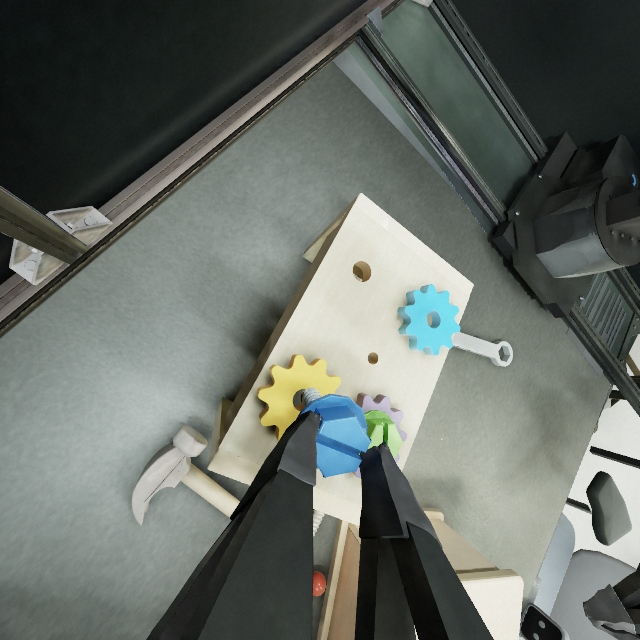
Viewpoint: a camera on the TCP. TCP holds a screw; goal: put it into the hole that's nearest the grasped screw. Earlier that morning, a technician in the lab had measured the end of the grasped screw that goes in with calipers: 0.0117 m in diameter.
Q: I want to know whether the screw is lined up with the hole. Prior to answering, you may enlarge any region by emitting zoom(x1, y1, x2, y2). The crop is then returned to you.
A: zoom(270, 360, 370, 460)
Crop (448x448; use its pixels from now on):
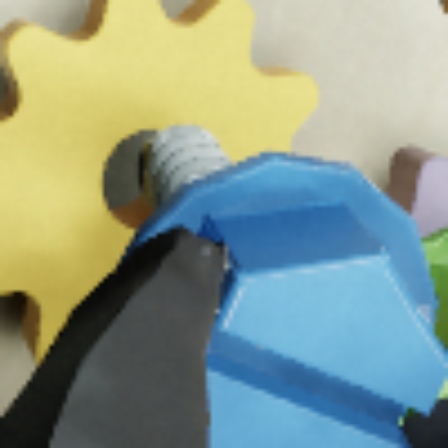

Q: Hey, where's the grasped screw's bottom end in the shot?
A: [176, 163]

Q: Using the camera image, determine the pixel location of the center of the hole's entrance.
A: [149, 179]

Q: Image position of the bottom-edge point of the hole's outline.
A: [149, 230]

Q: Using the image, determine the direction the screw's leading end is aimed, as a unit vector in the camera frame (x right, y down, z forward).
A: [-0.26, -0.08, 0.96]

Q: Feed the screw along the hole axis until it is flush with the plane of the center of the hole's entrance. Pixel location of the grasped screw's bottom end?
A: [172, 161]

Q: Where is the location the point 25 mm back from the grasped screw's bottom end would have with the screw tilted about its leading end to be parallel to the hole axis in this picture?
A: [243, 208]

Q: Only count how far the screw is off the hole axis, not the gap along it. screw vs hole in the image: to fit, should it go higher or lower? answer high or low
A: low

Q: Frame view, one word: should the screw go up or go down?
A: down

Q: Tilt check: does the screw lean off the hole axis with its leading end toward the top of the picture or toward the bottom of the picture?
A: Up

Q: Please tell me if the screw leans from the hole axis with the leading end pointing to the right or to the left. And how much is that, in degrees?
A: 5.5 deg right

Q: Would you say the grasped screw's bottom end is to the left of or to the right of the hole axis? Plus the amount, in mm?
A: 3 mm right

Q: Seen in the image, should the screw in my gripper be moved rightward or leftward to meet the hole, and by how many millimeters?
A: Leftward, 3 mm
